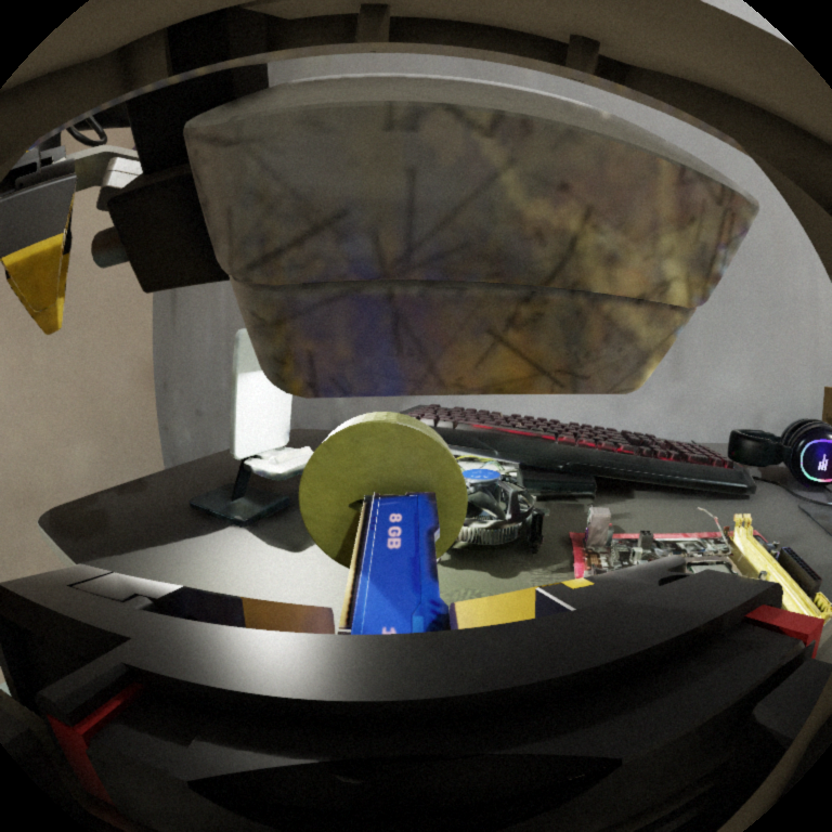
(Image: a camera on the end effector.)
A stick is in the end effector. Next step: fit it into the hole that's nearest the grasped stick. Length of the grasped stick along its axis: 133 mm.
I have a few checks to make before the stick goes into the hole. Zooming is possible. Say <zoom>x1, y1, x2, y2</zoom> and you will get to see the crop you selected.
<zoom>290, 400, 530, 640</zoom>
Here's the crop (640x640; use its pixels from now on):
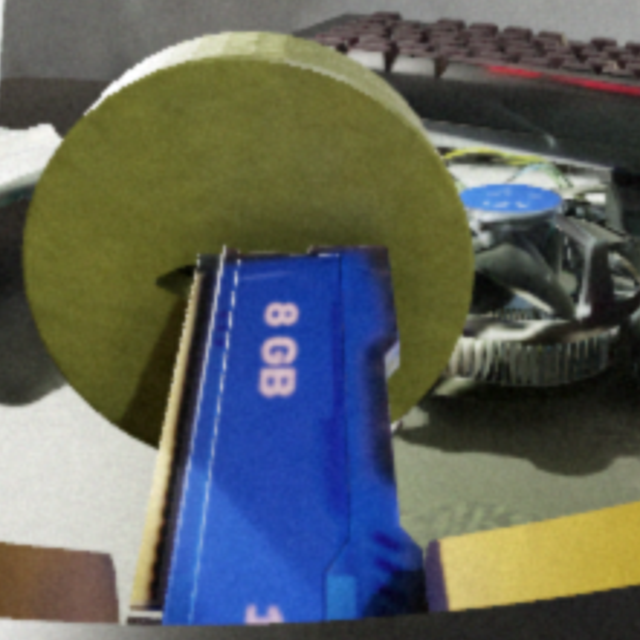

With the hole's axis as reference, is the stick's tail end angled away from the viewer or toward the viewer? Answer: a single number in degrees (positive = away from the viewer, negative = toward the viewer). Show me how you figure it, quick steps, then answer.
If it were straight, the stick would be seen about 21° from end-on
It's seen about 32° from end-on
Its tail end leans 32 - 21 = 11° away from the viewer, so its leading end points toward the viewer
Final answer: 11

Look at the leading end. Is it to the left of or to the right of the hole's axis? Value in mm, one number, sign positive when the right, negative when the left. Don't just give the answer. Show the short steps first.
Leading end at [292, 257], hole at [245, 281]
Gap along the axis ≈ 6.0 mm
Pushed straight in, it lands at [292, 245]
Its miss has a component of 44.1 px to the right
Scale that way ≈ 5.48 px/mm
Offset = 44.1 / 5.48 = 8.0 mm
Final answer: 8.0

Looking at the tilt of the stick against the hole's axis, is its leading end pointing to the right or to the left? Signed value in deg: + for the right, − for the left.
1

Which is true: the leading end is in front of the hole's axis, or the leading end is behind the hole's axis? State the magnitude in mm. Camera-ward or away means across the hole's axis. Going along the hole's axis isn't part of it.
in front, 7.9 mm
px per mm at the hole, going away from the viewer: 4.9
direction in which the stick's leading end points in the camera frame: [-0.01, -0.33, 0.95]
